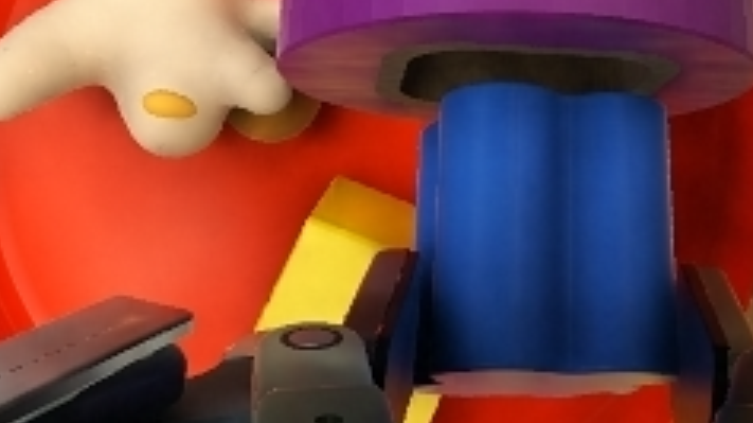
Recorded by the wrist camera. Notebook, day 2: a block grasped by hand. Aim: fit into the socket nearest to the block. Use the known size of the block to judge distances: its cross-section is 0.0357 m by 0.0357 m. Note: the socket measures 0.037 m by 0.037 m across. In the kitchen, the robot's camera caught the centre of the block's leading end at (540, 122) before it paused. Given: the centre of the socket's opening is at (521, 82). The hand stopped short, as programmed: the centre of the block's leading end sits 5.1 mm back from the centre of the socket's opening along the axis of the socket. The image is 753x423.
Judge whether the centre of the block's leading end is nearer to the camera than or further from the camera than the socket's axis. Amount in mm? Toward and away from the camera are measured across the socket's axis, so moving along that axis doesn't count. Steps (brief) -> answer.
Leading end at (540, 122), socket at (521, 82)
Gap along the axis ≈ 5.1 mm
Pushed straight in, it lands at (540, 91)
Its miss has a component of 8.7 px further from the camera
Scale that way ≈ 1.39 px/mm
Offset = 8.7 / 1.39 = 6.3 mm
So: further, 6.3 mm
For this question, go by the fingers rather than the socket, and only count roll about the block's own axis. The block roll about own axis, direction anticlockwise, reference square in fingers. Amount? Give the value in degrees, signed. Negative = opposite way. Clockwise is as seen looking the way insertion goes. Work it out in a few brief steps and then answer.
Across its leading end, its midline runs from (430, 112) to (644, 130)
Square in the fingers, that would run from (428, 121) to (650, 122)
So it's rolled about 15° clockwise
So: -15
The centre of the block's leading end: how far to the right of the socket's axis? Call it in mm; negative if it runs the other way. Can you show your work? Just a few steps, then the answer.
Leading end at (540, 122), socket at (521, 82)
Gap along the axis ≈ 5.1 mm
Pushed straight in, it lands at (540, 91)
Its miss has a component of 19.1 px to the right
Scale that way ≈ 6.26 px/mm
Offset = 19.1 / 6.26 = 3.1 mm
So: 3.1
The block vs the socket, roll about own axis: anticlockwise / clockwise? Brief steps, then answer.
Across its leading end, its midline runs from (430, 112) to (644, 130)
Matched to the socket, that would run from (429, 116) to (647, 127)
So it's rolled about 6° clockwise
So: clockwise
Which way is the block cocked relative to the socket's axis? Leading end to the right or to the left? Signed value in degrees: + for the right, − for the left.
-1
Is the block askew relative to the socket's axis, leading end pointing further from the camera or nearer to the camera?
further
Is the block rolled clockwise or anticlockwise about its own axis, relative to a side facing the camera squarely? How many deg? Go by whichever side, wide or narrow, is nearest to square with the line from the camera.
clockwise, 16°
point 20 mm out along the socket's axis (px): (519, 211)
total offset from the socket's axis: 7.0 mm
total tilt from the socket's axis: 7°
